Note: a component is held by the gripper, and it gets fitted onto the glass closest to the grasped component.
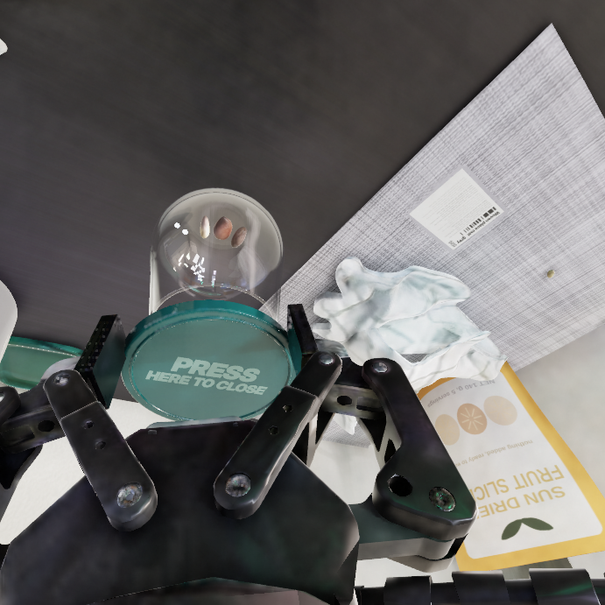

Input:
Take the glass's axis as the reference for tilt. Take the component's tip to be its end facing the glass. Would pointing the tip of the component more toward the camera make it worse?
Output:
No

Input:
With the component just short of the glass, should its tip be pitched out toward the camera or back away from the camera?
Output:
Out toward the camera

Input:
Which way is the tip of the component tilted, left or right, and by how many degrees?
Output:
Left, 2 degrees
